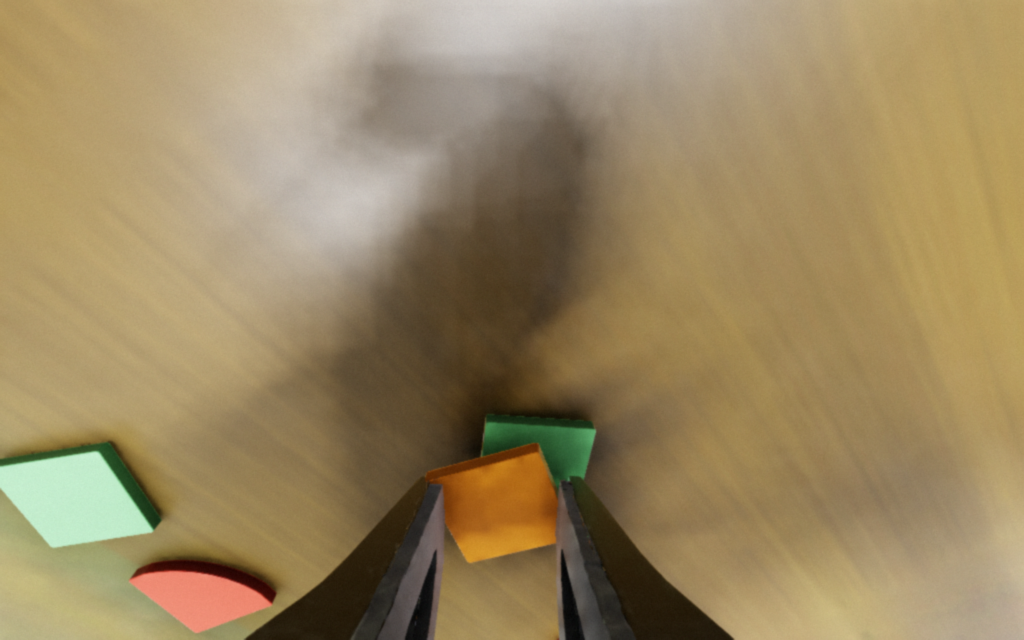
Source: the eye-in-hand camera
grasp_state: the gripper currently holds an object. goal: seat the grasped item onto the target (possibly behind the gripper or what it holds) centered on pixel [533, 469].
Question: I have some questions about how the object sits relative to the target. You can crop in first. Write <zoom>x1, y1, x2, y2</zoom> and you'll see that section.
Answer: <zoom>380, 310, 650, 580</zoom>
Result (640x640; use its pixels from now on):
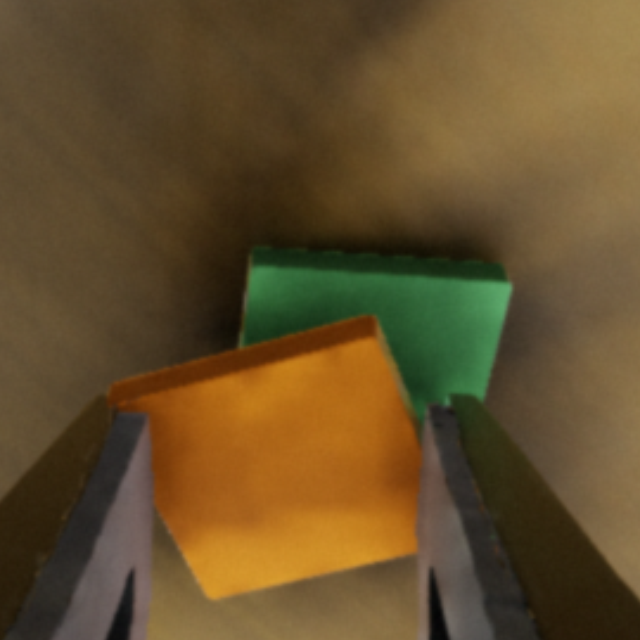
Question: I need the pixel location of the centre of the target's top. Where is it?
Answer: [364, 377]
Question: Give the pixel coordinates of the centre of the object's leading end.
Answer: [287, 450]
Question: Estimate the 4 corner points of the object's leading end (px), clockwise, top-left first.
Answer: [107, 383], [374, 311], [458, 513], [212, 571]
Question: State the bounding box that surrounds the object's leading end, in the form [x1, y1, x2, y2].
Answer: [107, 311, 458, 571]
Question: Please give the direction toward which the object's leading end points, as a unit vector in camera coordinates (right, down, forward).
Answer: [0.02, -0.41, 0.91]
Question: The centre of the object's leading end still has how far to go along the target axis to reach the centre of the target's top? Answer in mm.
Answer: 8.1 mm
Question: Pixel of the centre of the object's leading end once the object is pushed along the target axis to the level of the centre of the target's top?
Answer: [284, 384]
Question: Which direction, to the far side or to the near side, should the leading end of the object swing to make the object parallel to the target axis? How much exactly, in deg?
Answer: Near side, 1 degree
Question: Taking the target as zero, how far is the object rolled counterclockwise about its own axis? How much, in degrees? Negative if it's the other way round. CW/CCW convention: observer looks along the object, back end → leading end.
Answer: 27
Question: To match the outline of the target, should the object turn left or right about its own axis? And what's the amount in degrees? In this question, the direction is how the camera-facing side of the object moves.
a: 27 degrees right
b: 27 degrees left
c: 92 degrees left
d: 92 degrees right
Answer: a
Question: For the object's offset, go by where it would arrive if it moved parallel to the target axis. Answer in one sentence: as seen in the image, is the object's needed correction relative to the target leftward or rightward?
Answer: Its needed correction is rightward.
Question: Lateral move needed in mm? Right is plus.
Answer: 7.8 mm
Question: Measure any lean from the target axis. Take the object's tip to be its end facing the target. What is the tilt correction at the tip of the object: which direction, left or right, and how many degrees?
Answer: Left, 5°
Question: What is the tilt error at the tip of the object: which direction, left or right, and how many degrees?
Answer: Right, 5°
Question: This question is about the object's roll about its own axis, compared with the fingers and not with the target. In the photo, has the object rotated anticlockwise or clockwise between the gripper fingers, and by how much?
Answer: It has rotated 21° anticlockwise between the fingers.
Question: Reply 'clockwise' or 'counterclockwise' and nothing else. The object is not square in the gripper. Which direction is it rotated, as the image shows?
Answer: counterclockwise
